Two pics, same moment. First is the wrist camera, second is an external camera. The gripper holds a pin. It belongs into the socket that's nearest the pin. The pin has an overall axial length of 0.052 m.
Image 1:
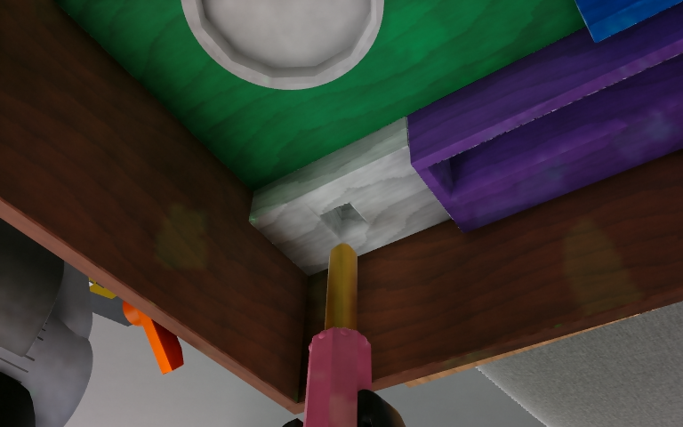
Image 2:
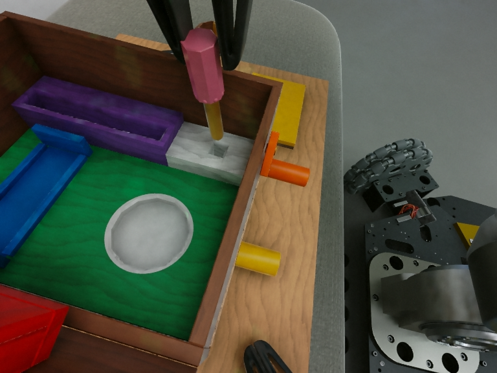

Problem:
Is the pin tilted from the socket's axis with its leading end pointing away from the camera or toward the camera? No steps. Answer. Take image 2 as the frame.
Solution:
Away

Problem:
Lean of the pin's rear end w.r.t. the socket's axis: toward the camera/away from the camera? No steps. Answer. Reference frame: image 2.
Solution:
Toward

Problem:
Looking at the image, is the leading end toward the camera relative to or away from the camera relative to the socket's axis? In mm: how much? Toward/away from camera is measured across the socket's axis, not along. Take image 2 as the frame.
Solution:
0 mm

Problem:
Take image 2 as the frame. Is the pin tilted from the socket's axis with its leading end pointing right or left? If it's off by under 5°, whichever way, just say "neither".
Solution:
Right

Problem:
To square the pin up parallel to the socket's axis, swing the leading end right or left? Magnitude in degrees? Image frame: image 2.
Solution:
Left, 7°
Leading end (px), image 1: x=343, y=247
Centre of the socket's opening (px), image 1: x=344, y=220
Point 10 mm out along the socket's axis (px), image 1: x=343, y=252
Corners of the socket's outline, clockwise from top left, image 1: x=320, y=216, x=349, y=203, x=368, y=224, x=339, y=236
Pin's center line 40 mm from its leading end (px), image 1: x=338, y=394
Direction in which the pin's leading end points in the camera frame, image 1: [0.02, -0.60, 0.80]
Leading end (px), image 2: x=217, y=138
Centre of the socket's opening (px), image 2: x=218, y=149
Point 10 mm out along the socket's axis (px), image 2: x=218, y=136
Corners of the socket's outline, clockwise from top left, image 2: x=213, y=141, x=228, y=145, x=223, y=157, x=208, y=153
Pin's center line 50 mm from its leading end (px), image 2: x=200, y=44
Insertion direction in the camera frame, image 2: [-0.11, 0.52, 0.85]
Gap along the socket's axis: 9 mm
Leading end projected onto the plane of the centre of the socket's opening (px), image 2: x=217, y=149
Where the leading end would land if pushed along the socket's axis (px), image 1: x=344, y=219

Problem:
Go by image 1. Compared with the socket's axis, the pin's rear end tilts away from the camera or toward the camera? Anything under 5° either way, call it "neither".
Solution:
Toward

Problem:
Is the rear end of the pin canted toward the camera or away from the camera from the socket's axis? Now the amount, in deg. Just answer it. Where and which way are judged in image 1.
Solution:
Toward, 9°
